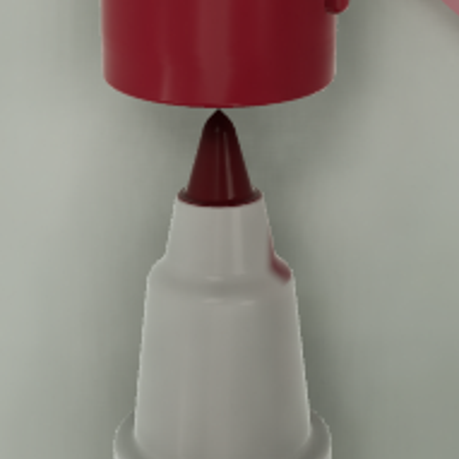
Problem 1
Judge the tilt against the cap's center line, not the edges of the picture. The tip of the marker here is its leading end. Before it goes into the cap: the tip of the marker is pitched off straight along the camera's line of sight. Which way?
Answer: Away from the lens
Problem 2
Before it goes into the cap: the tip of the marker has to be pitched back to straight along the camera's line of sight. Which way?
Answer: Toward the lens
